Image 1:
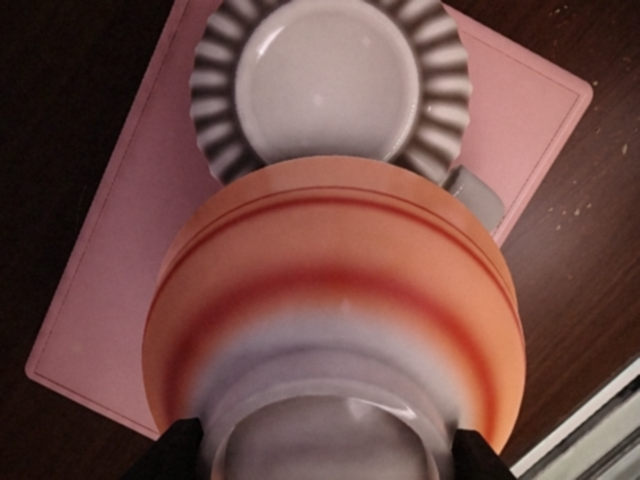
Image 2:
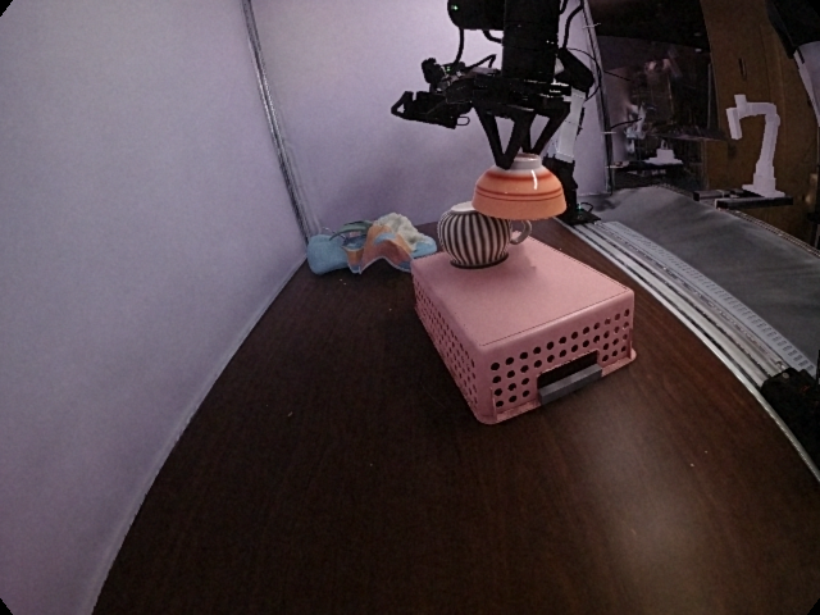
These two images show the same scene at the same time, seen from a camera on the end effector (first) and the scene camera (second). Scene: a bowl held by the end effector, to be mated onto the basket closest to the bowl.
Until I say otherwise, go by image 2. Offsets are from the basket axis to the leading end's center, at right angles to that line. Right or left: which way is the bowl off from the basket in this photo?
It's off to the right.
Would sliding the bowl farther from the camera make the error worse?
Yes
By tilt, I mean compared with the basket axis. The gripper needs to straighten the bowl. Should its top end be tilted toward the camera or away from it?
away
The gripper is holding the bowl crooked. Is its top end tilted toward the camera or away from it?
toward
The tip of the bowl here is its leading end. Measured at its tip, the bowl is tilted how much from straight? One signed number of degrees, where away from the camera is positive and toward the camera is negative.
+4°
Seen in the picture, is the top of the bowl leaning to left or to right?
right
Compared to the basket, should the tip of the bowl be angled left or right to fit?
Right.
